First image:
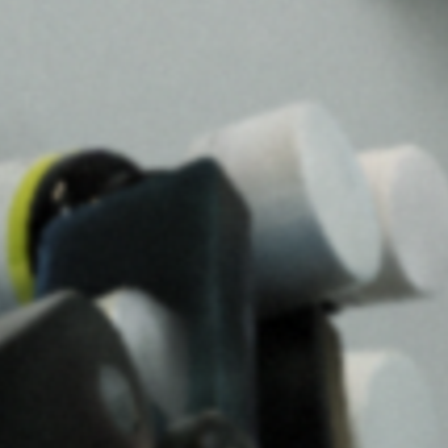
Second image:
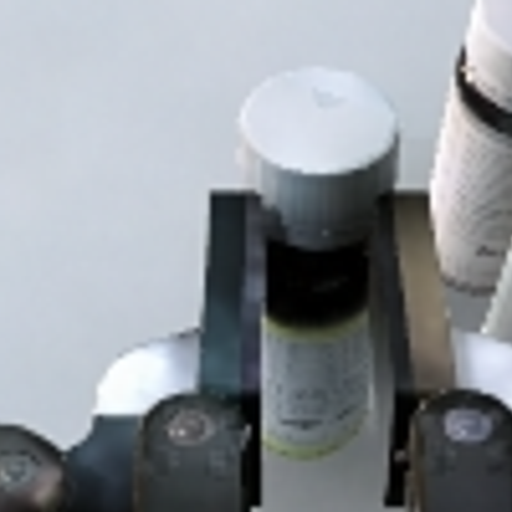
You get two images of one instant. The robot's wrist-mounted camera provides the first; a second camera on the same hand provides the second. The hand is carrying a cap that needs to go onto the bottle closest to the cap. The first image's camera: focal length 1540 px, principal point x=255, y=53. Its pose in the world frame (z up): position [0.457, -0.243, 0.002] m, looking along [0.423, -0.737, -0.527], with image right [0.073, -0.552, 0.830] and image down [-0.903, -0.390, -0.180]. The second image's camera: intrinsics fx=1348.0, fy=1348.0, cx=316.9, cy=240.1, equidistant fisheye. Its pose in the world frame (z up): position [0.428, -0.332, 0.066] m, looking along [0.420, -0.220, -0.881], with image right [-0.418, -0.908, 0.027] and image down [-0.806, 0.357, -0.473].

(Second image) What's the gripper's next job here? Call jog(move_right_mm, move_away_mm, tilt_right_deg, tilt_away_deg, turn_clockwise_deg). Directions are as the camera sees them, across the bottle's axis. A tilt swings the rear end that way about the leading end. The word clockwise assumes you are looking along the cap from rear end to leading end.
jog(-0.2, -0.4, 0, -15, 0)
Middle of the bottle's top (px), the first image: x=169, y=237
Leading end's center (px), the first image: x=230, y=228
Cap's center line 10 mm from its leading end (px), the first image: x=311, y=200
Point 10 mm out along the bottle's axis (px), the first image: x=242, y=227
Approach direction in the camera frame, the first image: [-0.83, 0.18, 0.53]
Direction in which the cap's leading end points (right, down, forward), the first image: [-0.88, 0.34, 0.33]
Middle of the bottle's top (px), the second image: x=313, y=223
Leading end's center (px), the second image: x=316, y=193
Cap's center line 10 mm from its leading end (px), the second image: x=319, y=139
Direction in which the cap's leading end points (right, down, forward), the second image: [-0.03, 0.69, 0.73]
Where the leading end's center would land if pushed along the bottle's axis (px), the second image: x=315, y=221
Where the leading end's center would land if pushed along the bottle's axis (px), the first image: x=171, y=236
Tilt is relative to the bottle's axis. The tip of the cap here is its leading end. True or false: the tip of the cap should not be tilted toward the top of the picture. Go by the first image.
False
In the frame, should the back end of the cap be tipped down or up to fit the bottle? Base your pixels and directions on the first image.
down
